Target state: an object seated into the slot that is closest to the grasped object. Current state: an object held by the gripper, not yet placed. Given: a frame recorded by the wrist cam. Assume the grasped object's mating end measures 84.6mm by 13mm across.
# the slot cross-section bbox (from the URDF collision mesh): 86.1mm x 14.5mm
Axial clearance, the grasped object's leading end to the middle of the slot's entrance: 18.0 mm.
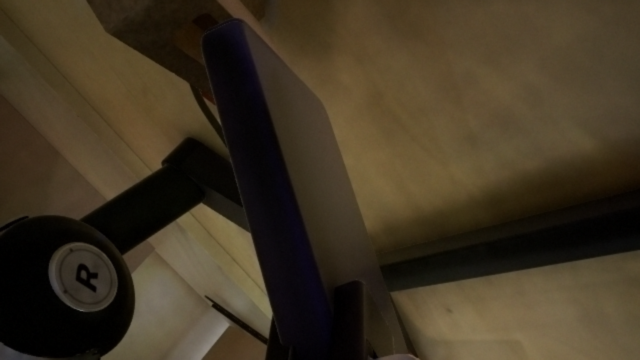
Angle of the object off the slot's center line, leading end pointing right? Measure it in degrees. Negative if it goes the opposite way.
16

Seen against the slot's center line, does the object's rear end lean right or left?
left

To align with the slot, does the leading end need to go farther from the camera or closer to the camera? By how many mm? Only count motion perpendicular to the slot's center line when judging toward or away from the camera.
farther, 23.5 mm

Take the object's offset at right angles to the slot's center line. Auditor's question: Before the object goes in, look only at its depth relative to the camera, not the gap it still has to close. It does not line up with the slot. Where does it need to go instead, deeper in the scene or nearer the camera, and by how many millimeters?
Deeper in the scene, 23.5 mm
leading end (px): (270, 68)
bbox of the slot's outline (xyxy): [176, 16, 284, 102]
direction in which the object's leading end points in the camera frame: [-0.30, -0.92, 0.25]
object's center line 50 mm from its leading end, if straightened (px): (357, 193)
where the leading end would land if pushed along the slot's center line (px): (241, 26)
